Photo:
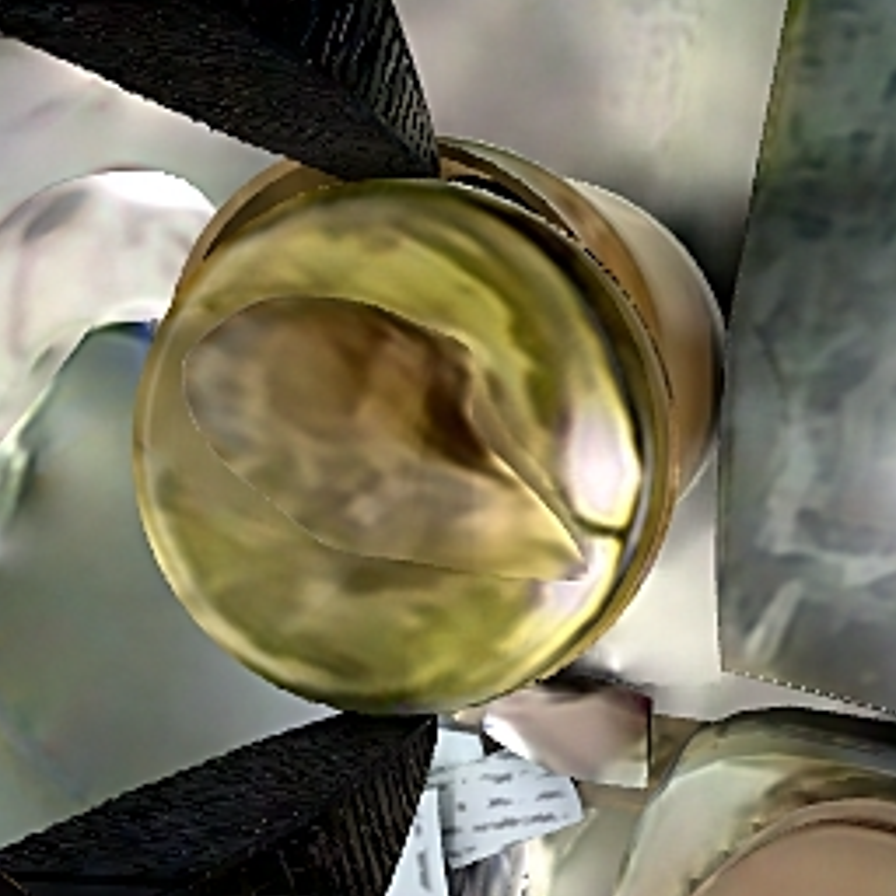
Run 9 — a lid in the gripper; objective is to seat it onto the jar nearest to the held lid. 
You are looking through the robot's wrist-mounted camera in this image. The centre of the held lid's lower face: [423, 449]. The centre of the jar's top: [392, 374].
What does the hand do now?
Swing the lid's rear end 5.9 degrees toward the bottom of the picture, pivoting on its leading end. Shift the lid 12.7 mm toward the top of the picture and 7.6 mm away from the viewer. Then guide it straight on.
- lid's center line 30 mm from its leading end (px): [316, 445]
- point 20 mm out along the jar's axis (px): [325, 377]
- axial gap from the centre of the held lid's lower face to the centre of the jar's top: 8.5 mm
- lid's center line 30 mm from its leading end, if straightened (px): [318, 468]
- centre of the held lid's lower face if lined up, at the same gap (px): [365, 376]
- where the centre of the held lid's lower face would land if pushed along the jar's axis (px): [447, 444]
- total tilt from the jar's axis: 5.9 degrees
